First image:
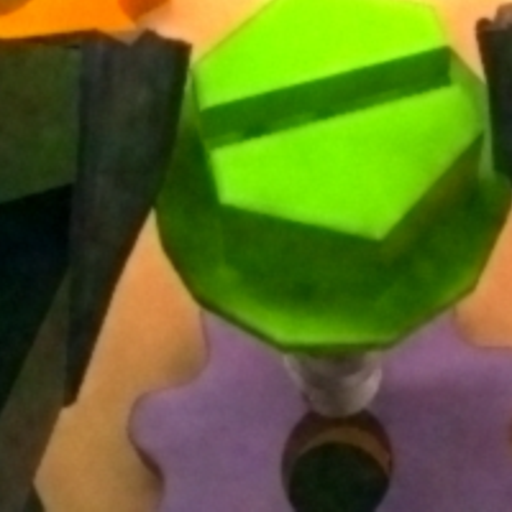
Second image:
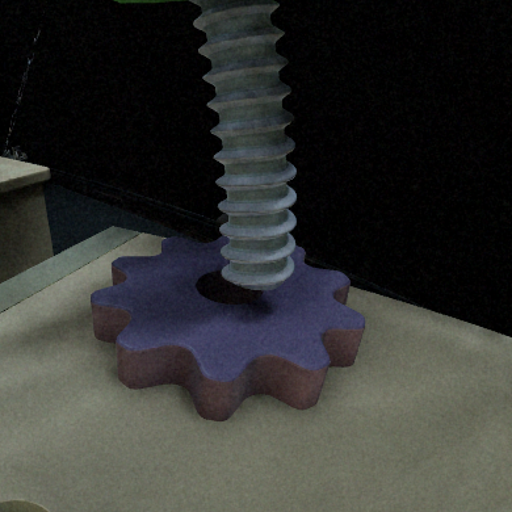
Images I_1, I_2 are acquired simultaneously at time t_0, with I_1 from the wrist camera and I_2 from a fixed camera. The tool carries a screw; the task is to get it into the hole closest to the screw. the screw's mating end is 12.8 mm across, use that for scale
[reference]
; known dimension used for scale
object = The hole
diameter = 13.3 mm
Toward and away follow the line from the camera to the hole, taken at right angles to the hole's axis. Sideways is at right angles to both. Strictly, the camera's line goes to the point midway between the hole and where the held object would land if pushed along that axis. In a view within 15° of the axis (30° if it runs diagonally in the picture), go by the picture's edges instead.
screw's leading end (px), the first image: [336, 368]
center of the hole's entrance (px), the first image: [336, 463]
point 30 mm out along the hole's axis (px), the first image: [312, 361]
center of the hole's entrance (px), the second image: [230, 285]
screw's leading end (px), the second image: [253, 278]
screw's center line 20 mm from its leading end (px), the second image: [250, 162]
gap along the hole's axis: 5.7 mm
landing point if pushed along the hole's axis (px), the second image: [250, 307]
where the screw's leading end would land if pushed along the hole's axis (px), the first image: [340, 387]
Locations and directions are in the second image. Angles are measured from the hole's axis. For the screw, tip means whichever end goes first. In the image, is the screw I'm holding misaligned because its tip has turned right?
Yes
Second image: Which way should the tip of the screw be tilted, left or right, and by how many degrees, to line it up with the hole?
Left, 4 degrees
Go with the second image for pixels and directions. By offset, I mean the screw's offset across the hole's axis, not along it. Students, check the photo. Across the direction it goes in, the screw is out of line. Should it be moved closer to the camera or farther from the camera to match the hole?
Farther
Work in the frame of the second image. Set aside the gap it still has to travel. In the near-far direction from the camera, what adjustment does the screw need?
Move it farther from the camera.
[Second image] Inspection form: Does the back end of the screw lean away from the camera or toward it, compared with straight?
The back end leans 3° toward the camera.
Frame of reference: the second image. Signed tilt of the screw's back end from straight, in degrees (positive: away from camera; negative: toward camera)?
-3°
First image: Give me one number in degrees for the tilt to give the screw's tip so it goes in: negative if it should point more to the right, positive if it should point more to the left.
-5°
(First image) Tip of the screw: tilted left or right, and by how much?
Left by 5°
